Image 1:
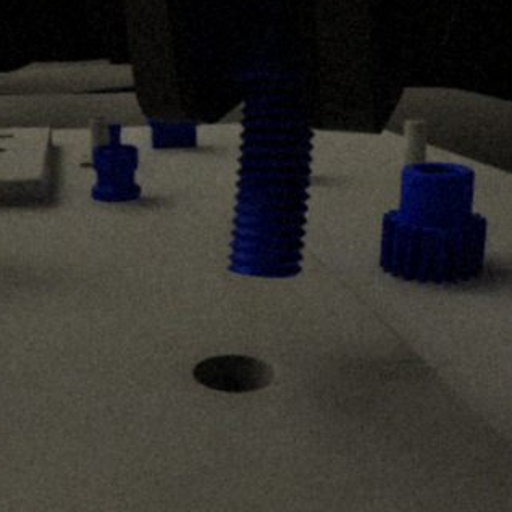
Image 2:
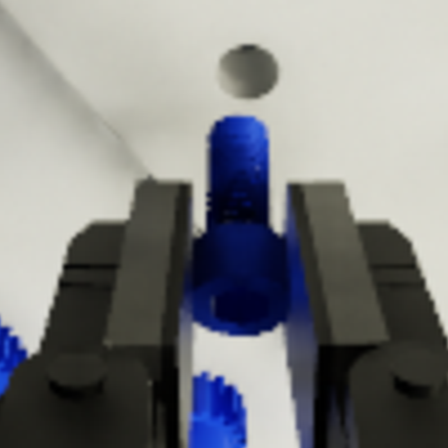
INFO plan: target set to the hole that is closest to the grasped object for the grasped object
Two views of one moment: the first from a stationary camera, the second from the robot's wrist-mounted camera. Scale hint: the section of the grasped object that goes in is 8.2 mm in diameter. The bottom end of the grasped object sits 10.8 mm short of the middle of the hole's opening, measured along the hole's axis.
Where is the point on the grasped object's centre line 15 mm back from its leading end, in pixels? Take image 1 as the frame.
(277,130)
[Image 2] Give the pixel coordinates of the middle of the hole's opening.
(247,73)
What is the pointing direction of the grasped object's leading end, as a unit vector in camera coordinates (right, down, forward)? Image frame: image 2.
[-0.06, -0.65, 0.76]
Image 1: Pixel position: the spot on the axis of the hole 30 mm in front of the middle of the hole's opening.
(242,93)
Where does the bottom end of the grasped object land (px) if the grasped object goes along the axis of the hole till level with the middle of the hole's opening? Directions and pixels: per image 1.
(258,362)
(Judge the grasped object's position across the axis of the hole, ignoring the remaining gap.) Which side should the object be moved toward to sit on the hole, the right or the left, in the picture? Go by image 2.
right
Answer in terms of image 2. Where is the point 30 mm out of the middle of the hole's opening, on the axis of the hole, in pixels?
(254,205)
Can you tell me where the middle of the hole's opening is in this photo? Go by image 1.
(234,371)
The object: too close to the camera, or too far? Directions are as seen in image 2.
Too far
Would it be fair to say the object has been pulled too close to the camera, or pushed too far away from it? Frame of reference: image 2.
pushed
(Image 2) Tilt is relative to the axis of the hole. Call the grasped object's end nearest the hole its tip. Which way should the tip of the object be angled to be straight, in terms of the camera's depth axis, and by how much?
Away from the camera, 11°
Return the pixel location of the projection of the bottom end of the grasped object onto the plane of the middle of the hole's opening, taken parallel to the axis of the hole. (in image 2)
(236,92)
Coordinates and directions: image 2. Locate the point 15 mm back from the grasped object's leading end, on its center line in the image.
(239,220)
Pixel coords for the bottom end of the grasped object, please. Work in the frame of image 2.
(238,135)
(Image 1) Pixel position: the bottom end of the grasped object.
(263,271)
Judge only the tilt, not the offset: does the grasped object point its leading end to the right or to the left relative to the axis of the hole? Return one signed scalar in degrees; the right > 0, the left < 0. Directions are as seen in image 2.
+1
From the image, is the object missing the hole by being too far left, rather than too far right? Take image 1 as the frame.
No
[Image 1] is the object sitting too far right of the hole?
yes
